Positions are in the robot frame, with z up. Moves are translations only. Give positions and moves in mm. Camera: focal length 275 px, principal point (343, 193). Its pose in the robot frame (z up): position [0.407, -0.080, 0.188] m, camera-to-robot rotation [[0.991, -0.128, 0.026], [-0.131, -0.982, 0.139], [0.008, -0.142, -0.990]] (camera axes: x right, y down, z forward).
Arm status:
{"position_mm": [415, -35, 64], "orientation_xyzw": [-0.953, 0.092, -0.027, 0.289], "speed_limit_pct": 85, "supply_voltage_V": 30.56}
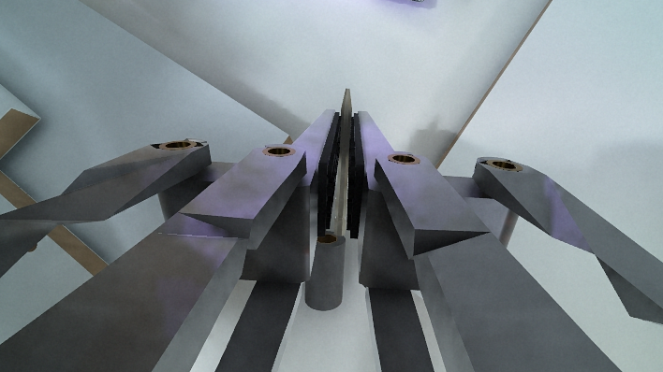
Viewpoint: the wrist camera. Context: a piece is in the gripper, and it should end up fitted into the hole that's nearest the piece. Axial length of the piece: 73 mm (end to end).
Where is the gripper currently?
[415, -35, 64]
